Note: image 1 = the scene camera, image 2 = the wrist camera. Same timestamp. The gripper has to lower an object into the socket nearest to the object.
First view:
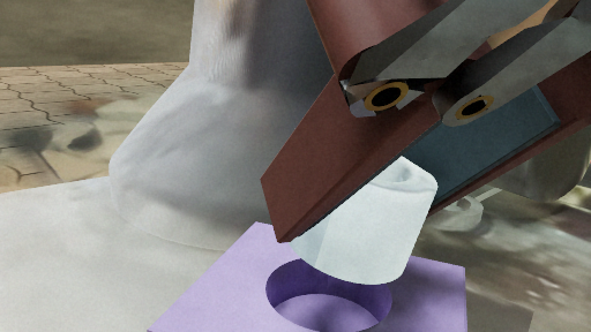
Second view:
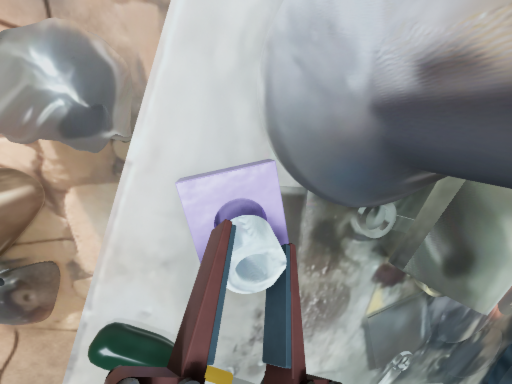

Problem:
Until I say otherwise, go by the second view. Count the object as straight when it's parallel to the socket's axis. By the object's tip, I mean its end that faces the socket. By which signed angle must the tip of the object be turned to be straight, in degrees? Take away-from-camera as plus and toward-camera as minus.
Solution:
+11.1°

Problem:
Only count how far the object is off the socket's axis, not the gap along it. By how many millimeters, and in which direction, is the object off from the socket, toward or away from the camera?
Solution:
4 mm away from the camera

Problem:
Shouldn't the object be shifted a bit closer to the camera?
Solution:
Yes

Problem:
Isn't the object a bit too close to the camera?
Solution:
No
